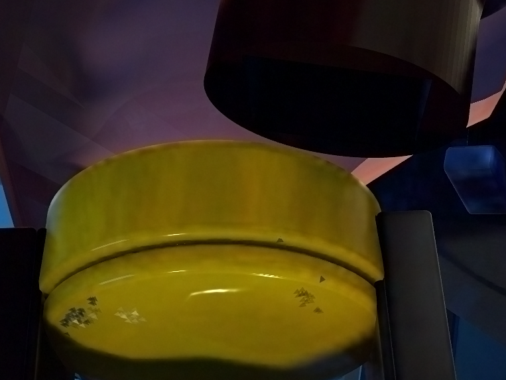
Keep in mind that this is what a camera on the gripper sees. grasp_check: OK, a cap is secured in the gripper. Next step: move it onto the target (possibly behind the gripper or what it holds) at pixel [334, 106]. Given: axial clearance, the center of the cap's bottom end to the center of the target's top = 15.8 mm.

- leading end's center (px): (216, 232)
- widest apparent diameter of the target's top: 268 px
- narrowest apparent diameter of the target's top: 110 px
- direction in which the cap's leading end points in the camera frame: [-0.03, -0.86, 0.51]
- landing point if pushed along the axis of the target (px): (239, 113)
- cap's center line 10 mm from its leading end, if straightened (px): (201, 312)
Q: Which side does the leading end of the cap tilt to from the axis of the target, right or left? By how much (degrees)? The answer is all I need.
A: 10 degrees left
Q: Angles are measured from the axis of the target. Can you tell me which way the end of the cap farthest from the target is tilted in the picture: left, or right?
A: Right
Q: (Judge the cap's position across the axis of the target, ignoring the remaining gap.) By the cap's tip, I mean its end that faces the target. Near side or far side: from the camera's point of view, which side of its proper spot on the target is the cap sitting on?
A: Far side
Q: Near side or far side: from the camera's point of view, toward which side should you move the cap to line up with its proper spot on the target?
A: Near side
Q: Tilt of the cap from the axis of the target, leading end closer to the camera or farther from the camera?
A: farther
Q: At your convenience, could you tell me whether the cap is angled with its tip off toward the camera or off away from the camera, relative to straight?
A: Away
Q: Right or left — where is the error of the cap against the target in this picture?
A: Left
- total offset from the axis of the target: 13.5 mm
